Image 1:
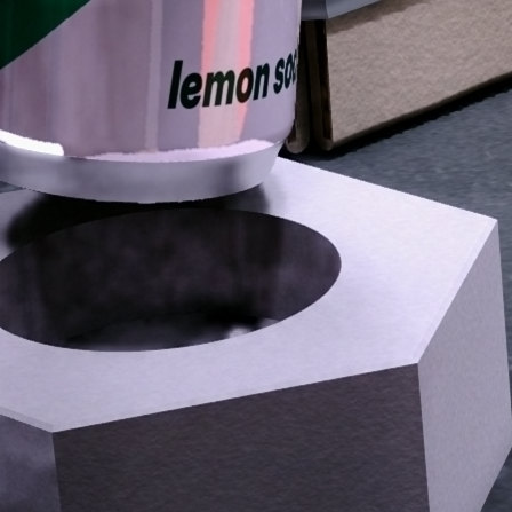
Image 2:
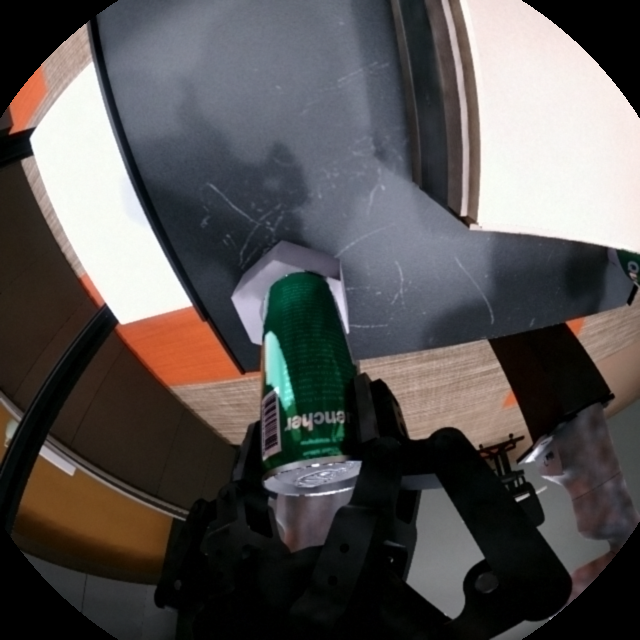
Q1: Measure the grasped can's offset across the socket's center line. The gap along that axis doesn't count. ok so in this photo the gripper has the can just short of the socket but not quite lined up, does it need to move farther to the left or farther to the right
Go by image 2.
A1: farther to the left
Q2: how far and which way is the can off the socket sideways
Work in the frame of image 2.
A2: 4.0 mm right
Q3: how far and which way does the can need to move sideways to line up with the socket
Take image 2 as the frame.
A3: 4.0 mm left
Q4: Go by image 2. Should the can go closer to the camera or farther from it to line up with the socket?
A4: Farther
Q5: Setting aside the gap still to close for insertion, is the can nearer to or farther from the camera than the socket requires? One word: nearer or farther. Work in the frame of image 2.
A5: nearer
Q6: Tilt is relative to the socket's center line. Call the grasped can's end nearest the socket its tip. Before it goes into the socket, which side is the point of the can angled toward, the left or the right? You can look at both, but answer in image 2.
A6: It's angled toward the left.
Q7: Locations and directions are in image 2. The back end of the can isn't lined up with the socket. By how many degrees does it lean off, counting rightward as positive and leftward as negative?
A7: +10°
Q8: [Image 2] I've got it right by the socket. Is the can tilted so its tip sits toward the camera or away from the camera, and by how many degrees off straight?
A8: Tip away from the camera, 3°
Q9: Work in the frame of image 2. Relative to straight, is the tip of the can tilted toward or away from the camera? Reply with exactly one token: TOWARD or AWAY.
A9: AWAY
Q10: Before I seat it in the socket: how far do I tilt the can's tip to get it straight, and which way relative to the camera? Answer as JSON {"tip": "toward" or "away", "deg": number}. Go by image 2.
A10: {"tip": "toward", "deg": 3}
